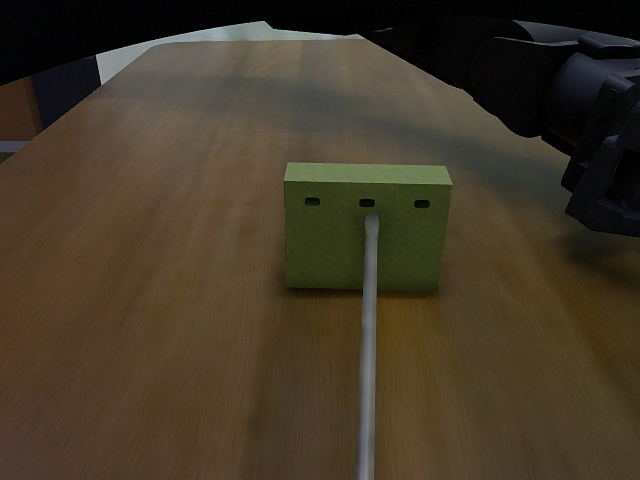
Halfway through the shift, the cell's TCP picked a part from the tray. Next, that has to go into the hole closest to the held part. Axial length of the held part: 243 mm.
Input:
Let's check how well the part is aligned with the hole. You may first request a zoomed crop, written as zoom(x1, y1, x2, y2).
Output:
zoom(330, 170, 430, 270)
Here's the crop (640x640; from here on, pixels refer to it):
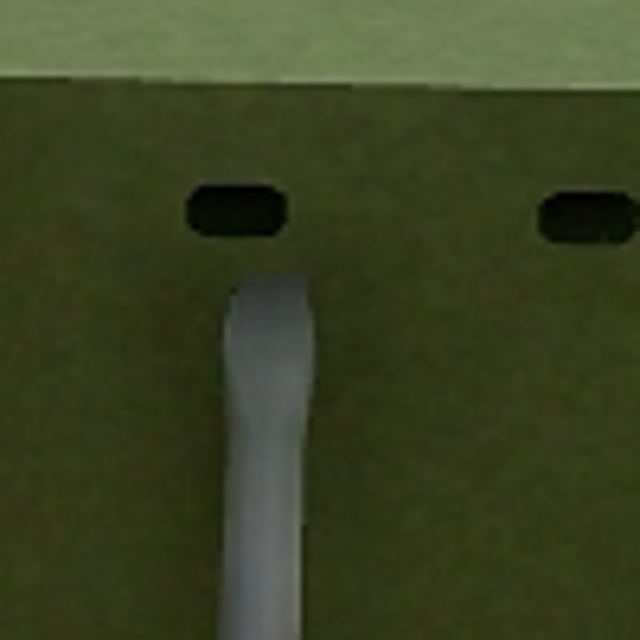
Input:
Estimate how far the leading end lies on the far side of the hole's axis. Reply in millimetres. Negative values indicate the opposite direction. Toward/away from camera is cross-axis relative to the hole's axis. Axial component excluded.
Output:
3
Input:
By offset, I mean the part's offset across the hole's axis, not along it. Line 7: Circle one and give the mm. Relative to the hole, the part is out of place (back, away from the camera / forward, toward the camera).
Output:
Back, away from the camera, 3 mm
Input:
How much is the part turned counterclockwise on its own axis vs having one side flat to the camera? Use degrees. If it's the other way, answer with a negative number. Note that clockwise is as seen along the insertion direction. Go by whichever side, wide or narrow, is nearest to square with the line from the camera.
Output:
-3.2
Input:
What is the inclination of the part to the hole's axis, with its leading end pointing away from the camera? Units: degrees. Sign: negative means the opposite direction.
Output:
-0.2
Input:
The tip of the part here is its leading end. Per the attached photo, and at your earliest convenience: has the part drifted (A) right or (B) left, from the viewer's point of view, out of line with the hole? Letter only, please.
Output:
A
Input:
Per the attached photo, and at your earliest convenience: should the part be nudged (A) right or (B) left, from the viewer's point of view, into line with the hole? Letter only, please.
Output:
B
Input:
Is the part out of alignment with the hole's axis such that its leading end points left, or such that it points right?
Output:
right
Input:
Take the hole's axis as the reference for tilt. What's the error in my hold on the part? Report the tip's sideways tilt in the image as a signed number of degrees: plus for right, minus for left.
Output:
3.7°
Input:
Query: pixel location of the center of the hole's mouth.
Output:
(236,211)
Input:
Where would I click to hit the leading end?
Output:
(270,278)
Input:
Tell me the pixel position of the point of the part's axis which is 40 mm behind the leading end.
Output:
(259,577)
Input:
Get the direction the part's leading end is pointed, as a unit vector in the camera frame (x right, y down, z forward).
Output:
[0.09, -0.49, 0.86]
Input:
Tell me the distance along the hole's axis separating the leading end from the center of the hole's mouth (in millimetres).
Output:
5 mm
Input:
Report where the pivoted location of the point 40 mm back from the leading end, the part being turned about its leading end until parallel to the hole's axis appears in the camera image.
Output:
(302,571)
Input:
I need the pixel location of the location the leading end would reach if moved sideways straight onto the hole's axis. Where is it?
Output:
(239,239)
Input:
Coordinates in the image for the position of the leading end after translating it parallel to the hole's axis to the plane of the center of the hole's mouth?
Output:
(267,249)
